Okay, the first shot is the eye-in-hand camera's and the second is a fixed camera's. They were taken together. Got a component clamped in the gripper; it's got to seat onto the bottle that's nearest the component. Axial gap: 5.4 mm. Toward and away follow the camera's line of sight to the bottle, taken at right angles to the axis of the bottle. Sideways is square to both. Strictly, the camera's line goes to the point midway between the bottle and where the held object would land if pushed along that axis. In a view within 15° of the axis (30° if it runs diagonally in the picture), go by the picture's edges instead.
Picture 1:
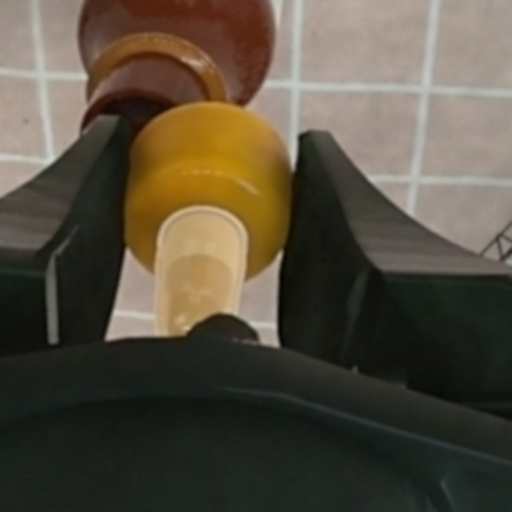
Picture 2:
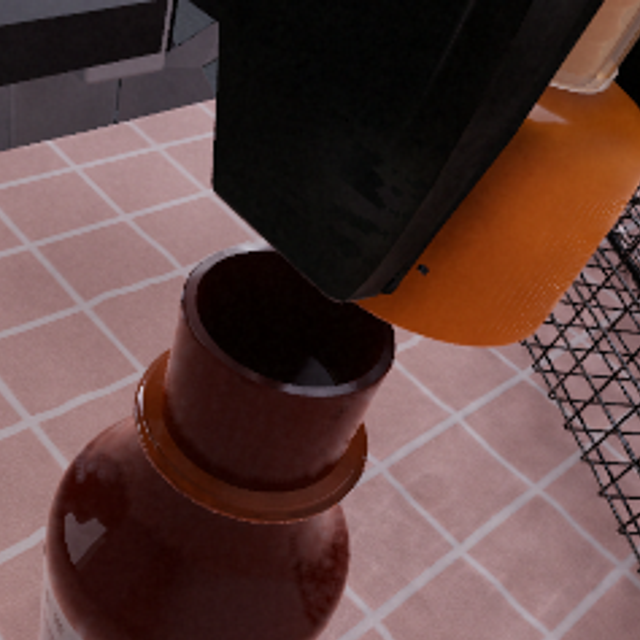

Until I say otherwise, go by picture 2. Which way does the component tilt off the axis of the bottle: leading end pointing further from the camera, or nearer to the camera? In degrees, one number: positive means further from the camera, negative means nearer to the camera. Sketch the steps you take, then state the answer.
If it were straight, the component would be seen about 59° from end-on
It's seen about 64° from end-on
Its rear end leans 64 - 59 = 5° further from the camera, so its leading end points nearer to the camera
Answer: -5

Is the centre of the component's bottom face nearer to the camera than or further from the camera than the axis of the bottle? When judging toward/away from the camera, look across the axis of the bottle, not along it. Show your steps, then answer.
Picture 2: leading end at [414, 251], bottle at [292, 314]
Picture 1: leading end at [209, 172], bottle at [138, 142]
Let g be the gap along the axis, d the offset away from picture 2's camera, and s the offset to the right in picture 2
s ≈ 9.5 mm
In picture 2 it looks 11.2 mm out along the axis: 0.79 g + 0.61 d - 0.04 s = 11.2
In picture 1 it looks 0.8 mm out along the axis: 0.55 g - 0.62 d + 0.56 s = 0.8
Solving: g = 5.4 mm, d = 12.0 mm
Answer: further

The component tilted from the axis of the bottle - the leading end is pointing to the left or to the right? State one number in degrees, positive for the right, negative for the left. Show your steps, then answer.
Leading end at [414, 251]
10 mm back along its center line: [462, 170]
If it were straight, that would be at [456, 171]
The difference has a component of 5.2 px to the right
At about 9.79 px/mm, that's 5.2 / 9.79 = 0.5 mm
Its rear end leans asin(0.5 / 10) = 3° that way, so its leading end points to the left
Answer: -3
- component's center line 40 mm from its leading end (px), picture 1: [200, 312]
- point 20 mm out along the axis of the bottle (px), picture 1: [117, 199]
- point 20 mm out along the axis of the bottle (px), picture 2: [359, 143]
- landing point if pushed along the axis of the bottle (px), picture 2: [394, 289]
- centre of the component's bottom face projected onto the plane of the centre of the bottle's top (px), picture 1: [213, 158]

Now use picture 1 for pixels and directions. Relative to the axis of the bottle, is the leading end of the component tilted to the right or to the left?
left

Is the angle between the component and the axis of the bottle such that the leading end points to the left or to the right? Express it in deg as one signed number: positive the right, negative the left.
-5
